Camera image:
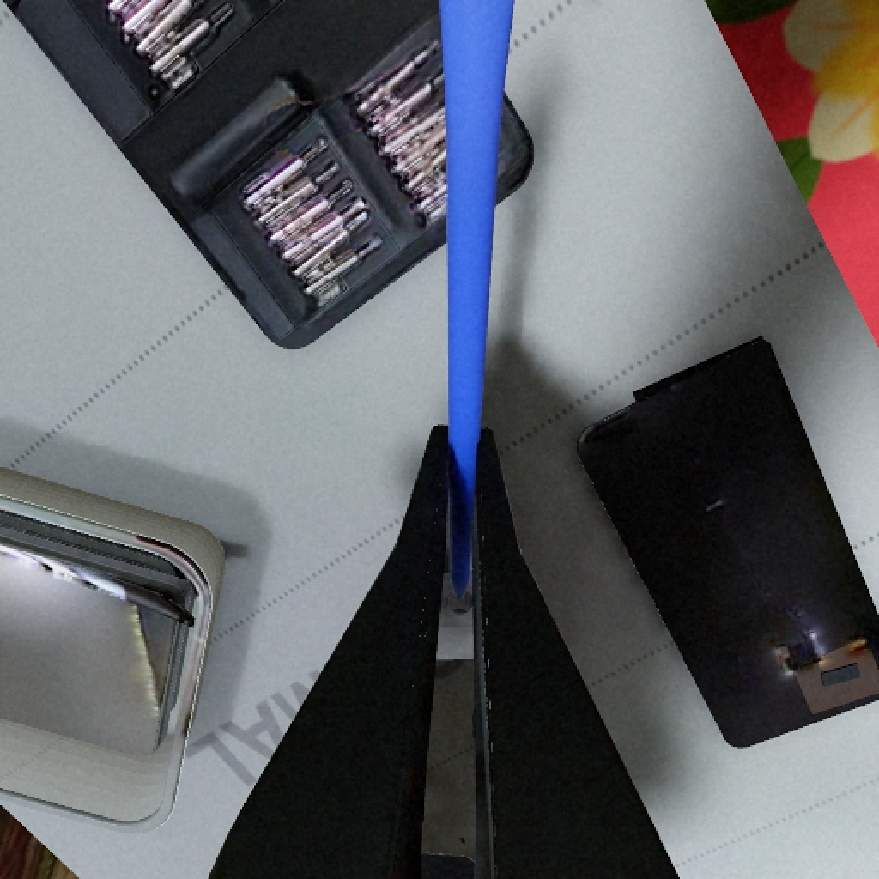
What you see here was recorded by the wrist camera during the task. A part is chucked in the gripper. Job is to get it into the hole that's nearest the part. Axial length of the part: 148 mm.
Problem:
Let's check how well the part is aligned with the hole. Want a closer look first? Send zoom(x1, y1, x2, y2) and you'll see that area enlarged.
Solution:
zoom(370, 500, 550, 680)
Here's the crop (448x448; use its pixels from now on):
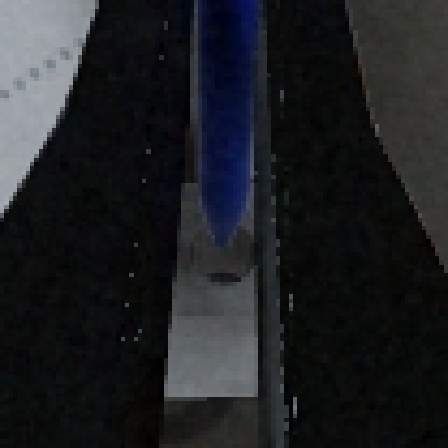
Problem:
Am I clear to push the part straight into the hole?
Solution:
Yes. It's lined up and straight, so guide it straight in.
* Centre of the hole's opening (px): (223, 252)
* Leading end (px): (222, 241)
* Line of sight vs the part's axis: 23°
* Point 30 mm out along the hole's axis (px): (228, 138)
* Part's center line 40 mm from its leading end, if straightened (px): (230, 75)
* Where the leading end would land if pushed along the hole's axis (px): (222, 250)
